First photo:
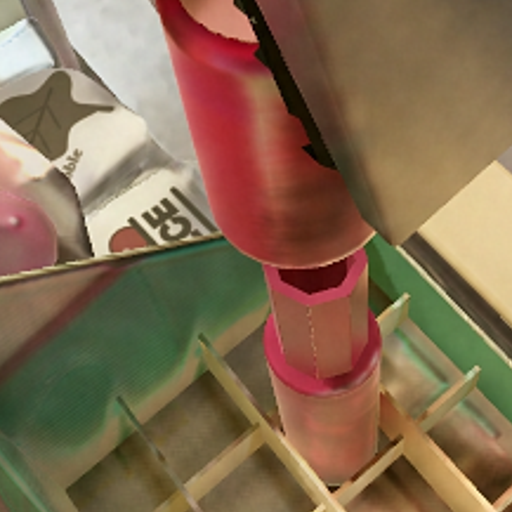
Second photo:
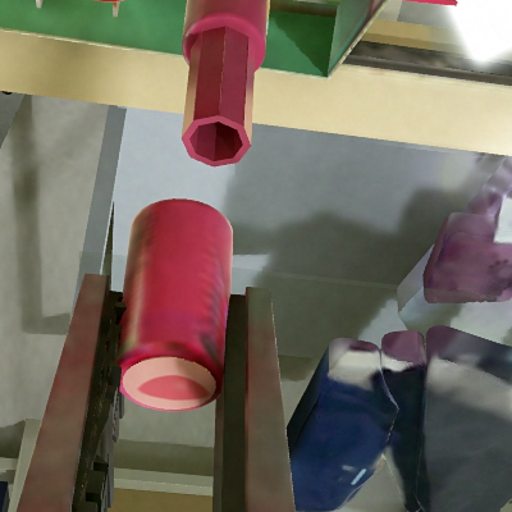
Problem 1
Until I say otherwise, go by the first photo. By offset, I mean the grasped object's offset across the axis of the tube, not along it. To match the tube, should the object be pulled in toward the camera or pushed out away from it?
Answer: Pushed out

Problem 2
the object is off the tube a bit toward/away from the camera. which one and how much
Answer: toward, 6.1 mm

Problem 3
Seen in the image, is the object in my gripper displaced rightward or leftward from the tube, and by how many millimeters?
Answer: Leftward, 0.7 mm

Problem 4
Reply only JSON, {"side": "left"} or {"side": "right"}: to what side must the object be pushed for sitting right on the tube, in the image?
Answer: {"side": "right"}
